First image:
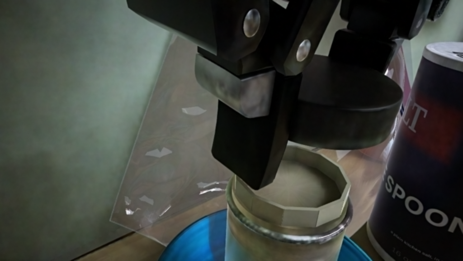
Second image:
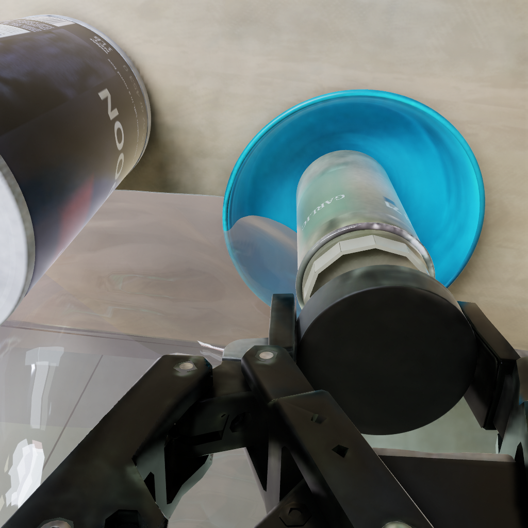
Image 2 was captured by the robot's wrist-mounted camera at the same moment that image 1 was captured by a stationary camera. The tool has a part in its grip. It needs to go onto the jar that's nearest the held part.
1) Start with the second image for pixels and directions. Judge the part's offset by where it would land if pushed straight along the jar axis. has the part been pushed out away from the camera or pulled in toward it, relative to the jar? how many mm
pulled in toward the camera, 3.9 mm
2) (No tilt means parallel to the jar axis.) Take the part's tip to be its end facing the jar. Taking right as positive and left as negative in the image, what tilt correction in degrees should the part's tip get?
2°
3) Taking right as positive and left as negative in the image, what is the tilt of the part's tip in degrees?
-2°
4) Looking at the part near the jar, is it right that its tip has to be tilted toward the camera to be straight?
Yes
